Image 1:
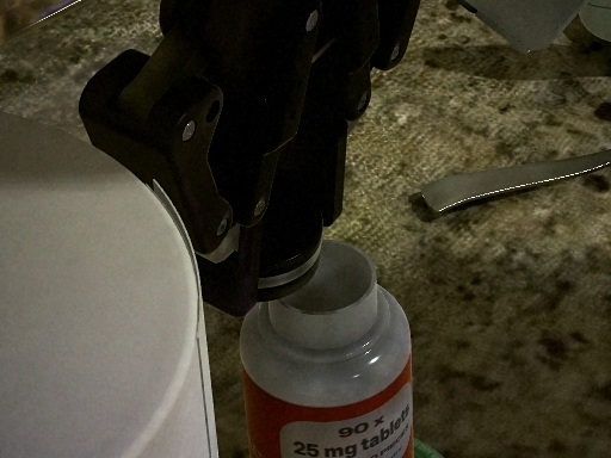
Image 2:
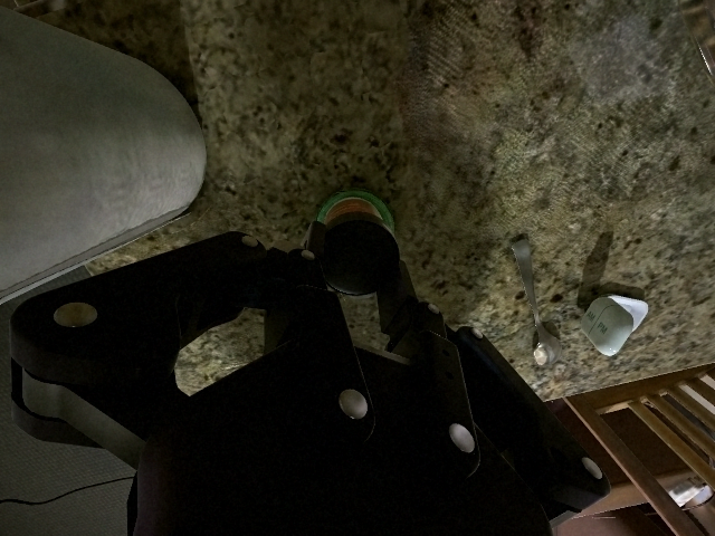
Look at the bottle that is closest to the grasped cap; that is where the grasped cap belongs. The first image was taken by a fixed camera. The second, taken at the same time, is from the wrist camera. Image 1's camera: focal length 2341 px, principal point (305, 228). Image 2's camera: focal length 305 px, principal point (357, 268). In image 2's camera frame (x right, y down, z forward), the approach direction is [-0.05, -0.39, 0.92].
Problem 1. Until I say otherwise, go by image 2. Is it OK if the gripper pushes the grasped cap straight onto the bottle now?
No. Swing the grasped cap's tail end 6.4° towards the camera, pivoting on its leading end. Shift the grasped cap 19.8 mm away from the camera. Then slide it straight on.
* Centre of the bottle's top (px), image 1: (321, 276)
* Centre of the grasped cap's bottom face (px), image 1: (249, 253)
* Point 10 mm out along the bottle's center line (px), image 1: (319, 251)
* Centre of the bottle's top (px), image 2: (360, 274)
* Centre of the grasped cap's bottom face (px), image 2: (356, 248)
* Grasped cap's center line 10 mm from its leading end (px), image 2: (357, 257)
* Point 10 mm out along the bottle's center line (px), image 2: (362, 282)
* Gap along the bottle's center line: 11.1 mm
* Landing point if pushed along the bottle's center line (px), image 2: (355, 241)
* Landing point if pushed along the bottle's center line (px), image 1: (252, 281)
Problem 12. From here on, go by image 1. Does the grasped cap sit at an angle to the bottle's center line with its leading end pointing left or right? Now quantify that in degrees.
Left, 6.4°
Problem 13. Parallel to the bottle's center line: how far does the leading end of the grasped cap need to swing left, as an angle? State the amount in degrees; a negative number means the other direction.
-6.4
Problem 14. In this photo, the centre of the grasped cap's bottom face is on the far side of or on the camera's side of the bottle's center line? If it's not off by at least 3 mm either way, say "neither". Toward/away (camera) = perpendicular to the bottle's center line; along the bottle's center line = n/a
neither
